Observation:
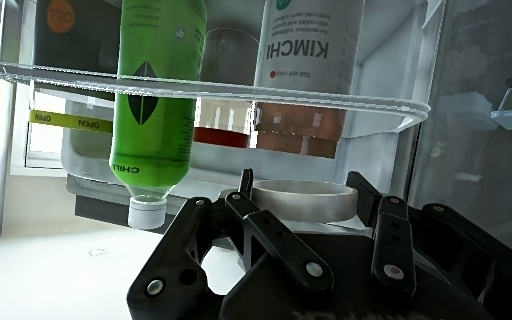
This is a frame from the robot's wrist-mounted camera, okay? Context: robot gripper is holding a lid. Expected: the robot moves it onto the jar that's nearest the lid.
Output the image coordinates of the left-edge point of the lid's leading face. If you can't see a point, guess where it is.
(250, 182)

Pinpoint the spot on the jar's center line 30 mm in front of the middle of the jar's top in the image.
(285, 189)

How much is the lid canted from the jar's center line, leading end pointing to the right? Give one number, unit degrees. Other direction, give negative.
-7

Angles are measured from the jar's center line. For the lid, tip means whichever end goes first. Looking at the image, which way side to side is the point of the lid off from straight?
Left

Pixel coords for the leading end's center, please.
(300, 185)

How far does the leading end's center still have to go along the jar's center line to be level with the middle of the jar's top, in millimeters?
22 mm

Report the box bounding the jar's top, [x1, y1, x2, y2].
[250, 147, 333, 158]

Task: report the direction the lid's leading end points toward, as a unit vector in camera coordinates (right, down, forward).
[0.03, -1.00, -0.02]

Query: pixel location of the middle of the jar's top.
(291, 153)

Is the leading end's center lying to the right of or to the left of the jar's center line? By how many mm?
11 mm right

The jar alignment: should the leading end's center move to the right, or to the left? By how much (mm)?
11 mm left

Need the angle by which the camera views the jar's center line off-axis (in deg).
90

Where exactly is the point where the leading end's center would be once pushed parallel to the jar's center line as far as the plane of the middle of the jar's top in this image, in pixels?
(305, 154)

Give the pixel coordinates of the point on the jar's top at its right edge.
(334, 158)

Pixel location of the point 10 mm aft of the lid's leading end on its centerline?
(300, 199)
